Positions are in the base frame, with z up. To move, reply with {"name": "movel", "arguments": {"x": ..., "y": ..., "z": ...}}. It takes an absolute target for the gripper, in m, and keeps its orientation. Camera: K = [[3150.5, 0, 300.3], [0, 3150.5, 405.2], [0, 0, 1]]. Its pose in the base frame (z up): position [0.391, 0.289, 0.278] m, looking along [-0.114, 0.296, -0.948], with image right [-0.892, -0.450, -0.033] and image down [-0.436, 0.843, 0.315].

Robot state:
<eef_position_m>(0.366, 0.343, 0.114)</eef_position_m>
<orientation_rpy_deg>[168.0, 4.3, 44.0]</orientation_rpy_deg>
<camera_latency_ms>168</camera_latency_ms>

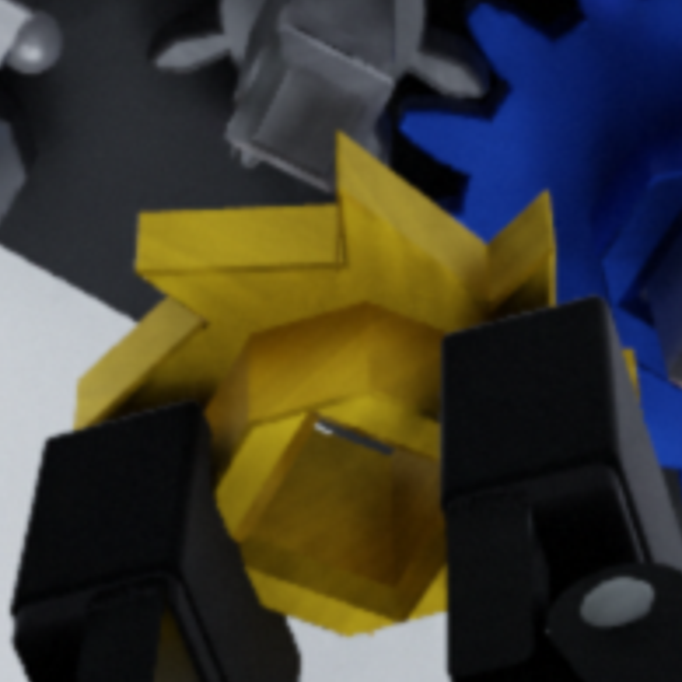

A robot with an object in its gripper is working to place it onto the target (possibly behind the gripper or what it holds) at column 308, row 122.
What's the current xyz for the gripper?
(0.366, 0.343, 0.114)
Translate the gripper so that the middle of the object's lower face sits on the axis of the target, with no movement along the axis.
{"name": "movel", "arguments": {"x": 0.373, "y": 0.336, "z": 0.114}}
